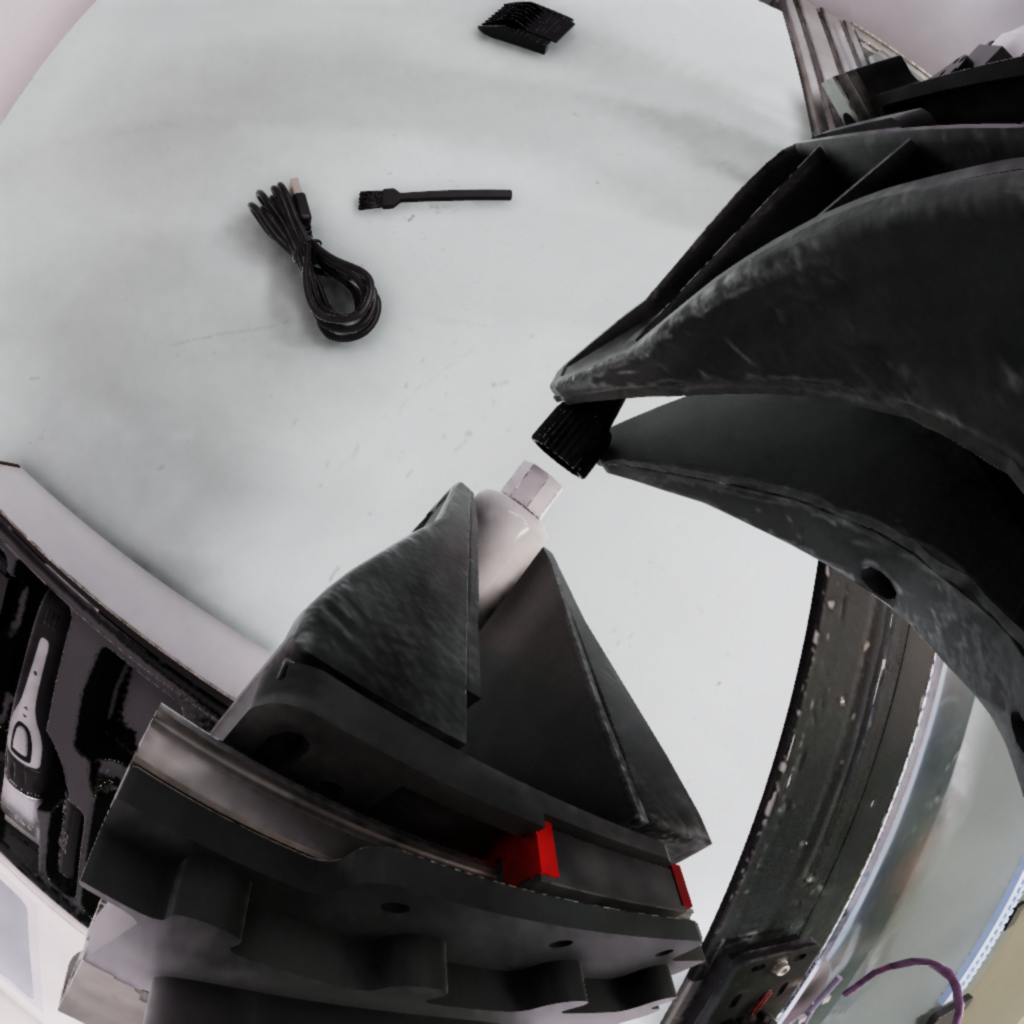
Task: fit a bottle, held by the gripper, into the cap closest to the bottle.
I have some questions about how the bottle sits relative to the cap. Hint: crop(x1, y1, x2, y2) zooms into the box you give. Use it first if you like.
crop(430, 400, 600, 570)
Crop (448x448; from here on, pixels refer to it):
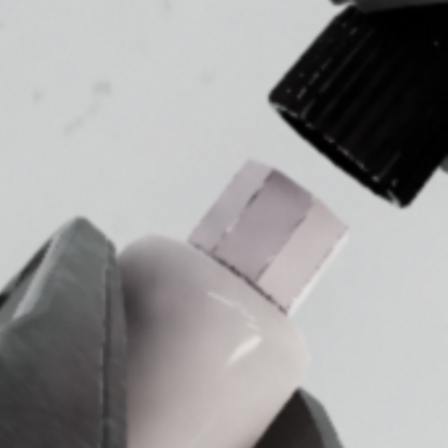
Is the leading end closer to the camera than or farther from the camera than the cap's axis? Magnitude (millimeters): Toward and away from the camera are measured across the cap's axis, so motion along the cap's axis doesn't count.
Can't tell exactly from this view: somewhere between 5 mm closer and 5 mm farther. A closer look or another angle would help.
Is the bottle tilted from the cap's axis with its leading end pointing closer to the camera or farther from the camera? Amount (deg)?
7° farther
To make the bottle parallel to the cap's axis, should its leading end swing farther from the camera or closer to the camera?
closer
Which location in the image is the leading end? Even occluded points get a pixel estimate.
x=298, y=199
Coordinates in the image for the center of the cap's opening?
x=335, y=154
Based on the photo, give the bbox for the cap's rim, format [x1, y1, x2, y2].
[276, 107, 394, 202]
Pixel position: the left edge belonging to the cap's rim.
x=275, y=107
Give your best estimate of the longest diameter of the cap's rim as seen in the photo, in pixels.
150
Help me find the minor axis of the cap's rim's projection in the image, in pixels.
15
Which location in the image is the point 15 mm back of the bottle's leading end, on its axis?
x=200, y=330
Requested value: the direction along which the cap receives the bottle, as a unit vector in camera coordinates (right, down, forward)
[0.62, -0.78, -0.03]
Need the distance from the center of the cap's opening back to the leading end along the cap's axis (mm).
5
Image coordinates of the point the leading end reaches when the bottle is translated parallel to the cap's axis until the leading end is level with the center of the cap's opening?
x=331, y=157
